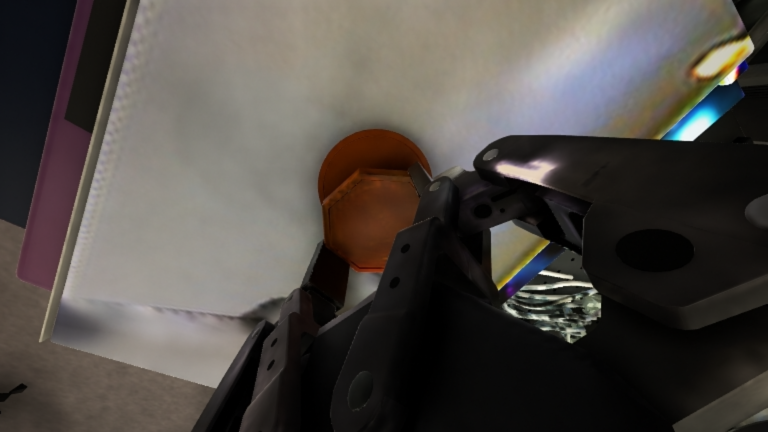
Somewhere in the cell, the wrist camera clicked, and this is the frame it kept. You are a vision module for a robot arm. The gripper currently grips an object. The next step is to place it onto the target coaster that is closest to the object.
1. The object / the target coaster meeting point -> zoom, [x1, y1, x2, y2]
[240, 60, 480, 300]
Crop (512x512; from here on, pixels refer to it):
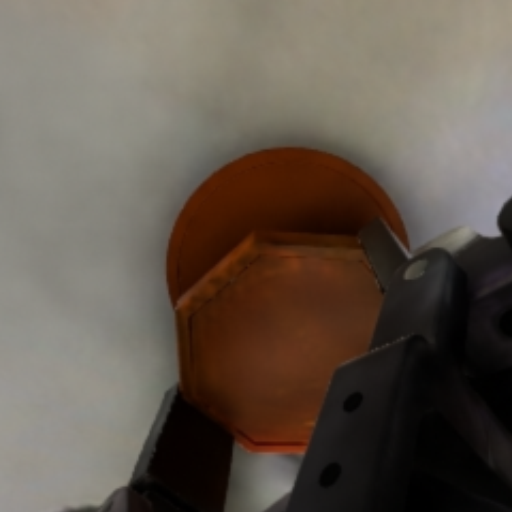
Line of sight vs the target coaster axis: 17°
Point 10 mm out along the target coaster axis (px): [291, 289]
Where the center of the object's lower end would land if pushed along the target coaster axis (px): [298, 335]
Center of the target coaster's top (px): [290, 278]
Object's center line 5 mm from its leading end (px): [302, 357]

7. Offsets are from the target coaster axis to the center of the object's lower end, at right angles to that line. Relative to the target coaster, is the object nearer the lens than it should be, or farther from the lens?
Farther

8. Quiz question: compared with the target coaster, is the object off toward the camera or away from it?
Away from it
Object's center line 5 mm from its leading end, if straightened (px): [301, 355]
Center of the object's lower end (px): [300, 347]
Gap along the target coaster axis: 8.3 mm

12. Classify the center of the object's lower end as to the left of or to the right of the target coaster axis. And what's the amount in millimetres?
Right, 0.2 mm

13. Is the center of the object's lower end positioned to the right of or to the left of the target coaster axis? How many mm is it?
Right, 0.2 mm

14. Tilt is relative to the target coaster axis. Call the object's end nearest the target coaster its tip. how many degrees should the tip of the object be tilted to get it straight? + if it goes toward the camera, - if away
-7°

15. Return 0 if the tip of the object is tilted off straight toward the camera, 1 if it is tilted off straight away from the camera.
0
